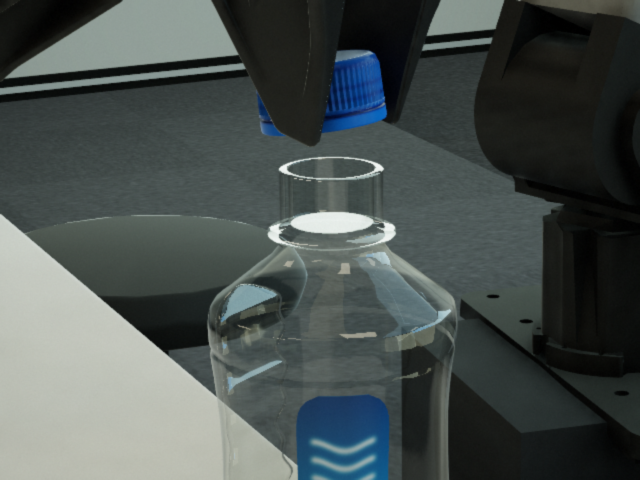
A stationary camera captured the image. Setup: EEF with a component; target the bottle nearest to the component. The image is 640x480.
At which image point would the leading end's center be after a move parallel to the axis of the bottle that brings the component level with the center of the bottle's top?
[324, 166]

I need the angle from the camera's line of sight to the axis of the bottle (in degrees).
76 deg

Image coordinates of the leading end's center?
[324, 124]

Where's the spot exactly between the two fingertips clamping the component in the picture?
[334, 127]

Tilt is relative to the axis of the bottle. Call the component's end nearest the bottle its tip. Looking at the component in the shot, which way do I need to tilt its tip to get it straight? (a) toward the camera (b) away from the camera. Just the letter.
b

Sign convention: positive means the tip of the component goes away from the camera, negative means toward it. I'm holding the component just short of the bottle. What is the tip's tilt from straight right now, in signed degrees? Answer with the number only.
-4

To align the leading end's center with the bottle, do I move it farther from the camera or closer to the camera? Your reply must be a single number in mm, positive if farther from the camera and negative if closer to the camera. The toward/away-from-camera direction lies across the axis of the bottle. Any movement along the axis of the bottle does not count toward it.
-2

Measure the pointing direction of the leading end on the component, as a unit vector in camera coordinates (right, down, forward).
[0.13, 0.97, 0.19]

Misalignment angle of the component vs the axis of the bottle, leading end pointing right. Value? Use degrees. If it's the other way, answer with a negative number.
7

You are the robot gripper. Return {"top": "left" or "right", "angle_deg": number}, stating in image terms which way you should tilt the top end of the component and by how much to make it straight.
{"top": "right", "angle_deg": 7}

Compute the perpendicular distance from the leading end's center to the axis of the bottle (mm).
2 mm
